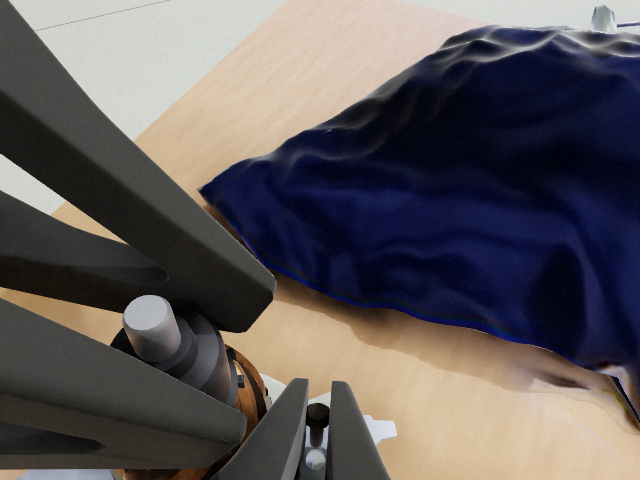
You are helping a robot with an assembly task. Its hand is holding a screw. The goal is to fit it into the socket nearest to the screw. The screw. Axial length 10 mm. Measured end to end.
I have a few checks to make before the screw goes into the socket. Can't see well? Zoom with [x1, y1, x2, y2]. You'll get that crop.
[270, 380, 370, 480]
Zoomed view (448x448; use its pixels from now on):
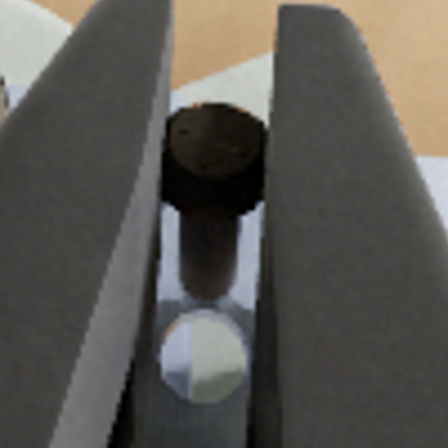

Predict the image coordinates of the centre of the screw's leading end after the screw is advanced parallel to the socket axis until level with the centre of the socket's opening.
(204, 314)

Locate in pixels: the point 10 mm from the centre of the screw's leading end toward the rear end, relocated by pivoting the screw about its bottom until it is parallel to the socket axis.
(213, 197)

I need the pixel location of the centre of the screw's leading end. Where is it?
(206, 279)

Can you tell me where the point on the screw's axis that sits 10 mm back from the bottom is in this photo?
(214, 137)

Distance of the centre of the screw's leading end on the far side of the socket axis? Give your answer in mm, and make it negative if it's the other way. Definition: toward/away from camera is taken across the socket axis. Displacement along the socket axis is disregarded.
1.9

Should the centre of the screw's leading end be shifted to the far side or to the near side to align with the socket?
near side

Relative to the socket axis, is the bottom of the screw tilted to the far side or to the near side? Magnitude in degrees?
near side, 16 degrees

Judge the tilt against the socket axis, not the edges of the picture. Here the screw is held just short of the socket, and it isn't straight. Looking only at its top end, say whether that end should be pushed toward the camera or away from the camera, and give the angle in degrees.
Toward the camera, 16°

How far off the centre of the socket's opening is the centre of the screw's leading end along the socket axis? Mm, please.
4.6 mm

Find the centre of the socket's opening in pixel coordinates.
(203, 355)

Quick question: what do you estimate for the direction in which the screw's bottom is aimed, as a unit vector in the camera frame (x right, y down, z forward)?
[-0.04, 0.83, 0.56]
